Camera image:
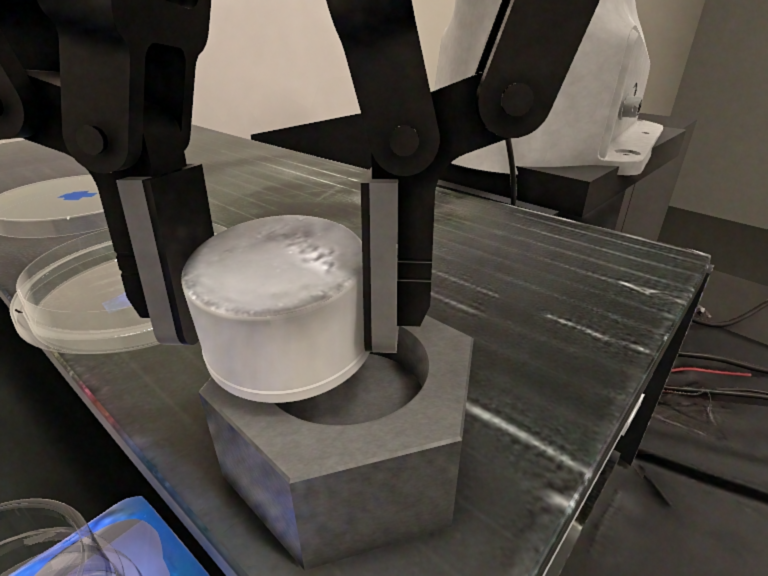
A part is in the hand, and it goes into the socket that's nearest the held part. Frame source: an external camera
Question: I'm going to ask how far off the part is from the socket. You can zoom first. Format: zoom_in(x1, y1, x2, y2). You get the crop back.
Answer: zoom_in(100, 156, 520, 576)
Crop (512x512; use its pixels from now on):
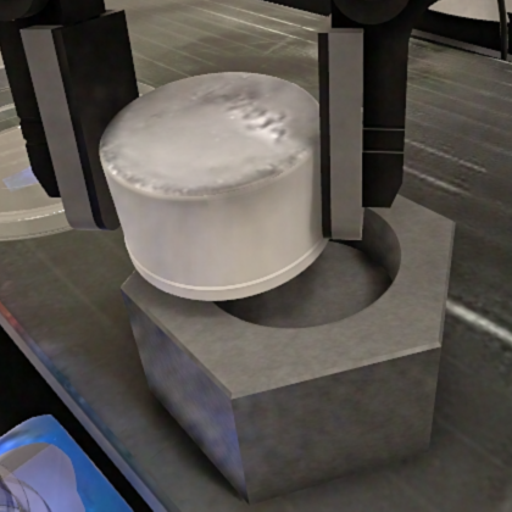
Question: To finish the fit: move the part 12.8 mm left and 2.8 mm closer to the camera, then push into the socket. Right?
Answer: No. That move goes the wrong way. Tilt the part's tail end 7° farther from the camera, pivoting on its bottom. Shift the part 12.8 mm right and 2.8 mm closer to the camera. Then slide it straight in.
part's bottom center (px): (233, 219)
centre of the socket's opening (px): (300, 250)
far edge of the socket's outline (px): (290, 194)
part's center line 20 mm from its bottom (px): (218, 138)
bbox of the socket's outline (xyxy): [197, 193, 400, 328]
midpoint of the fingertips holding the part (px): (226, 187)
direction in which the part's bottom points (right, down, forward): [0.01, 0.79, 0.61]
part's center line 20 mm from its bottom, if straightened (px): (221, 131)
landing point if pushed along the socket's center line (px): (237, 249)
